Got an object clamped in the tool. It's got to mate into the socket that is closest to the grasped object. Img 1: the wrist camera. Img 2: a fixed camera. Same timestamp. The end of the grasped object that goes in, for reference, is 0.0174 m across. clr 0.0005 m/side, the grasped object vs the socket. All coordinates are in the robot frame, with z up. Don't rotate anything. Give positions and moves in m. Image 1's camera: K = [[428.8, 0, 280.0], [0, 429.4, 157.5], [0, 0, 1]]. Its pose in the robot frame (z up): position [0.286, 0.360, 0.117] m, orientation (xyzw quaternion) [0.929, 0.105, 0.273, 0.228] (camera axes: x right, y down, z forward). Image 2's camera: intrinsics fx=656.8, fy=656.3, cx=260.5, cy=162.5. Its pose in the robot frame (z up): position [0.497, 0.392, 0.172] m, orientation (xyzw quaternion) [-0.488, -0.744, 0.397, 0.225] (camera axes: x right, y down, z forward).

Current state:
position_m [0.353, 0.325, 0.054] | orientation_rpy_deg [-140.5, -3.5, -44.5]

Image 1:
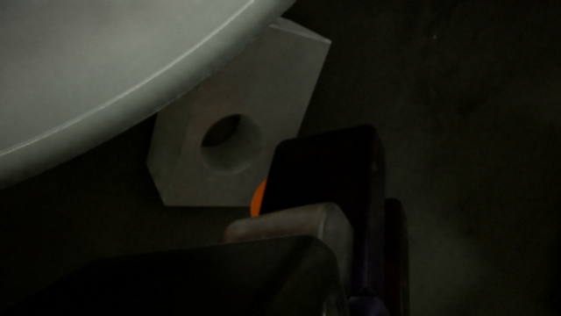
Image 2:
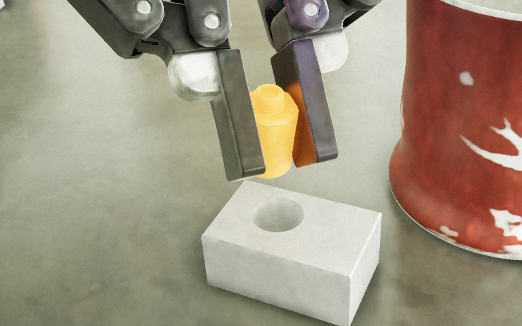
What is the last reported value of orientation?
[-140.5, -3.5, -44.5]
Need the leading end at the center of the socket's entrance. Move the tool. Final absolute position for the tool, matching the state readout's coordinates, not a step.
[0.350, 0.327, 0.030]
